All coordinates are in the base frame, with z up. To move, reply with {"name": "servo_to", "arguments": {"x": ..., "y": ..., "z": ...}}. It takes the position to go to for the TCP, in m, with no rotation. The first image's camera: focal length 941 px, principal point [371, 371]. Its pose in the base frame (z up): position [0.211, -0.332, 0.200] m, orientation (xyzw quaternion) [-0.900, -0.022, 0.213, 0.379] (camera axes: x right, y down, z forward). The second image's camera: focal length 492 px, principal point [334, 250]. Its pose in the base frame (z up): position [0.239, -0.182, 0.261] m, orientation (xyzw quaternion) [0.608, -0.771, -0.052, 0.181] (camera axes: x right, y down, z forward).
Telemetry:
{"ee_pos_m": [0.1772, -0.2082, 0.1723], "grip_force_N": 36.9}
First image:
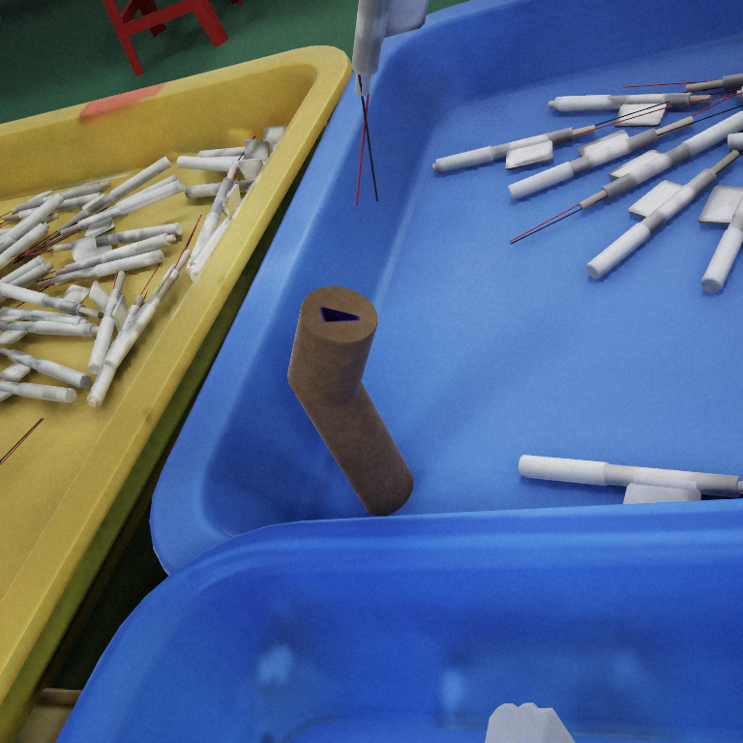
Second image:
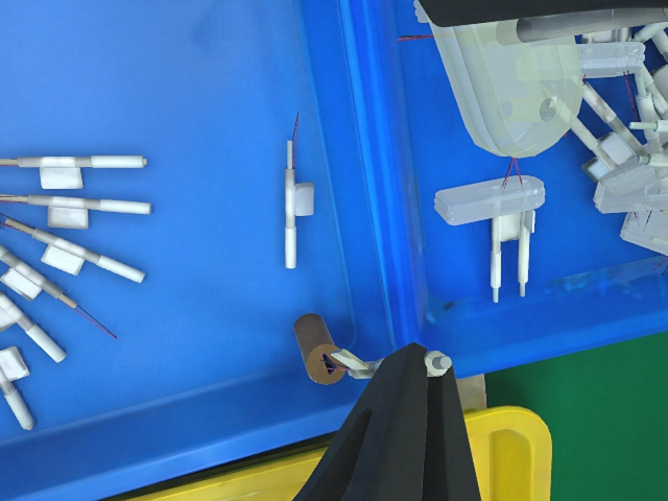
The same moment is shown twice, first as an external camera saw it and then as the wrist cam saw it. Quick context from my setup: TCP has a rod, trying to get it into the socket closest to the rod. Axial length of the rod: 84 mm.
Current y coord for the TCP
-0.2082

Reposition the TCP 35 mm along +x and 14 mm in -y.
{"name": "servo_to", "arguments": {"x": 0.2122, "y": -0.2222, "z": 0.1723}}

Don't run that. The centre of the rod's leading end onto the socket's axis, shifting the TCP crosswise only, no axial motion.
{"name": "servo_to", "arguments": {"x": 0.1774, "y": -0.2111, "z": 0.1722}}

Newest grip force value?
36.9 N
